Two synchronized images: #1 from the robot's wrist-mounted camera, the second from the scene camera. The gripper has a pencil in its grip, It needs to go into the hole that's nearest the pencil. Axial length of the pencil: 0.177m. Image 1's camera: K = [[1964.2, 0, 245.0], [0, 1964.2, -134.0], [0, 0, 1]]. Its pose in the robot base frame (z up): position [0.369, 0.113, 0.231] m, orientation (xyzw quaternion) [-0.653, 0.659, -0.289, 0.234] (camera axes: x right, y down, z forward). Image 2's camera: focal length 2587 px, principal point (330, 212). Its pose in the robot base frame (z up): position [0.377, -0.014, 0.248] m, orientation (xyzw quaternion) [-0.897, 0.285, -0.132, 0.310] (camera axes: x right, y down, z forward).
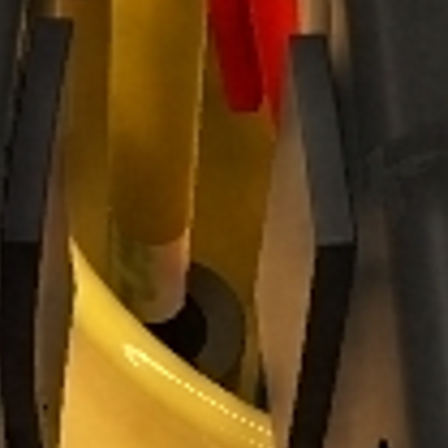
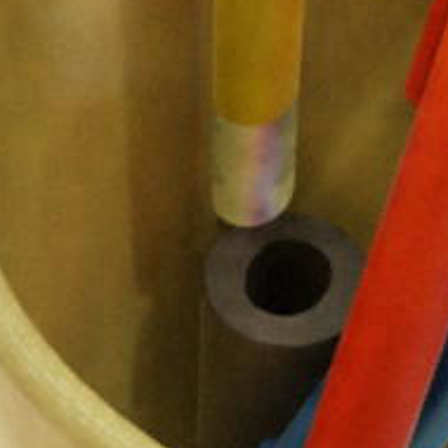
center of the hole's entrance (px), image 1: (167, 324)
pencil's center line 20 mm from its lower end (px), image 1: (151, 174)
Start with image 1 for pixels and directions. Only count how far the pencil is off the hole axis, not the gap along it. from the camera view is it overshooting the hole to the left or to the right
to the left
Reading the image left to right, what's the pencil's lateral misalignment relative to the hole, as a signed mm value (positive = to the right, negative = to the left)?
-2.4 mm
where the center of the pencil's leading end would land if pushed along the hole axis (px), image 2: (247, 274)
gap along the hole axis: 11.6 mm
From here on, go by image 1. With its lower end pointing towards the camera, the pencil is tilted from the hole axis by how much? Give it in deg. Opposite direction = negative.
-1
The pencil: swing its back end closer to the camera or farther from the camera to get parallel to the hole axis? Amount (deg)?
1° farther
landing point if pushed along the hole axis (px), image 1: (142, 350)
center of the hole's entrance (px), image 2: (288, 277)
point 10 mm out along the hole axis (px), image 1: (171, 272)
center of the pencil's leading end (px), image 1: (146, 290)
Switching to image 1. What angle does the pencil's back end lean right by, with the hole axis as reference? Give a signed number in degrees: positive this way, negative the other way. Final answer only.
-1
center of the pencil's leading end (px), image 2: (251, 197)
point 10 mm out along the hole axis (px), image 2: (293, 212)
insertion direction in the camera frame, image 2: [-0.06, 0.63, 0.77]
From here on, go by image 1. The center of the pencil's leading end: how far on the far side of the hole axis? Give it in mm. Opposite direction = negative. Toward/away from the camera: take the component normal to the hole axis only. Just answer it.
-3.2
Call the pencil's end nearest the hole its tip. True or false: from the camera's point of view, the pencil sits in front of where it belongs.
True
